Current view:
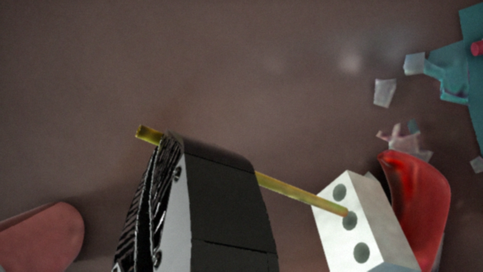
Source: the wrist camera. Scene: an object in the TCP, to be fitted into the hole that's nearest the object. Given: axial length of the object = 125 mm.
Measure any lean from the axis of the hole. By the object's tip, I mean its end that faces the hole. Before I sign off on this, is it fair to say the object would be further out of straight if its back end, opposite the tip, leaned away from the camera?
Yes

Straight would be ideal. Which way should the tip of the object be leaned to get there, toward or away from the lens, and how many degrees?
Away from the lens, 2°

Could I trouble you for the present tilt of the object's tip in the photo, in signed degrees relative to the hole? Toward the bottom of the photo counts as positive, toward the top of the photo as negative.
+3°

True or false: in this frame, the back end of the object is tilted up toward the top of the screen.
True

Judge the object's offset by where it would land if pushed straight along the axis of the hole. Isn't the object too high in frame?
Yes

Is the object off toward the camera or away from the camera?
toward the camera
